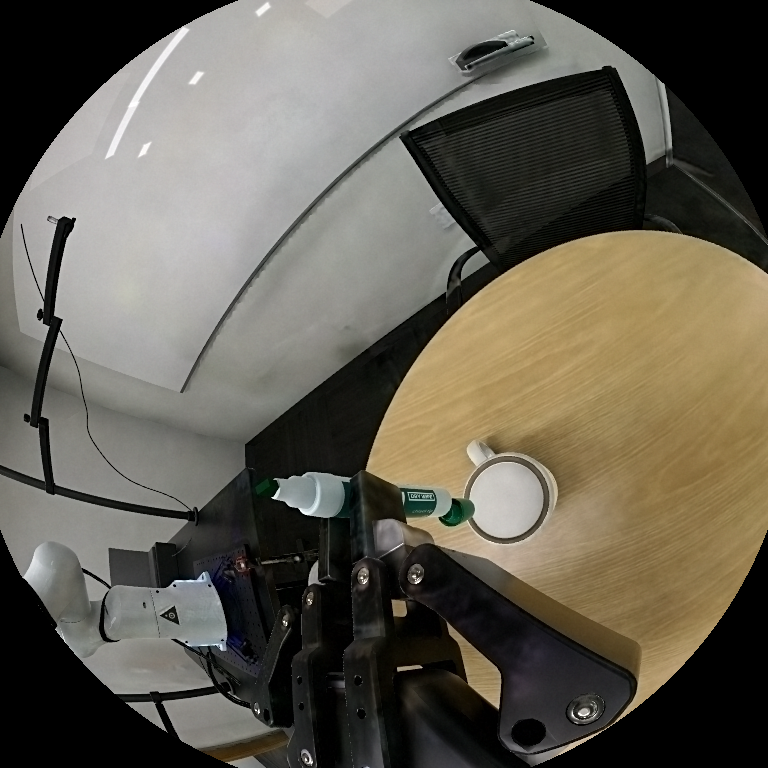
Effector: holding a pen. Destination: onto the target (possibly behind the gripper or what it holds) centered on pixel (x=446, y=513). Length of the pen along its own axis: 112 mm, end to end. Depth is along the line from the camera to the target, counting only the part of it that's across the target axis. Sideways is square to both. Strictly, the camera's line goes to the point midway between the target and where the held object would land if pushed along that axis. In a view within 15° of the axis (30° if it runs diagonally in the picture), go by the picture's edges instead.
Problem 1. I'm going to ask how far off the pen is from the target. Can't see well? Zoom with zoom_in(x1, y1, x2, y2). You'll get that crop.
zoom_in(390, 450, 490, 550)
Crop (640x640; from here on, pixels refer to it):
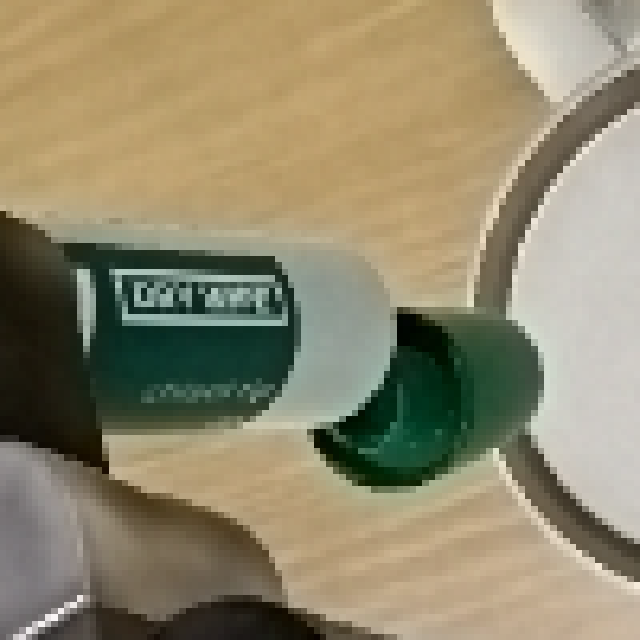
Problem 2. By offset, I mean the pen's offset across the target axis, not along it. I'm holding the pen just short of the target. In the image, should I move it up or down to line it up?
down
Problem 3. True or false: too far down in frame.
False
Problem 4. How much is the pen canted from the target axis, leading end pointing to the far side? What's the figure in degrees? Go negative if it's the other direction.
-0.9
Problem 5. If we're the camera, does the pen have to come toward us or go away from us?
toward us
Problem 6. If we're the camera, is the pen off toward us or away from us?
away from us
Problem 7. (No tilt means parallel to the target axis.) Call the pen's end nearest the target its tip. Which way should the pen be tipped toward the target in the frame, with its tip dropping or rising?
rising
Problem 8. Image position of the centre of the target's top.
(362, 405)
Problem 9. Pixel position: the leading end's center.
(312, 332)
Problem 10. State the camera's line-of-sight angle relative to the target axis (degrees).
27.2
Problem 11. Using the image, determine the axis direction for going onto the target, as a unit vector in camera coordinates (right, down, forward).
[0.63, 0.28, 0.72]
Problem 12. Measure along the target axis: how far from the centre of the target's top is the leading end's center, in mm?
5 mm
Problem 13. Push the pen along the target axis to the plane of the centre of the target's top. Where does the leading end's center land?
(337, 328)
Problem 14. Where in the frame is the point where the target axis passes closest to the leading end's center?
(337, 411)
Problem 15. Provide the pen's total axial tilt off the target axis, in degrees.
3.9
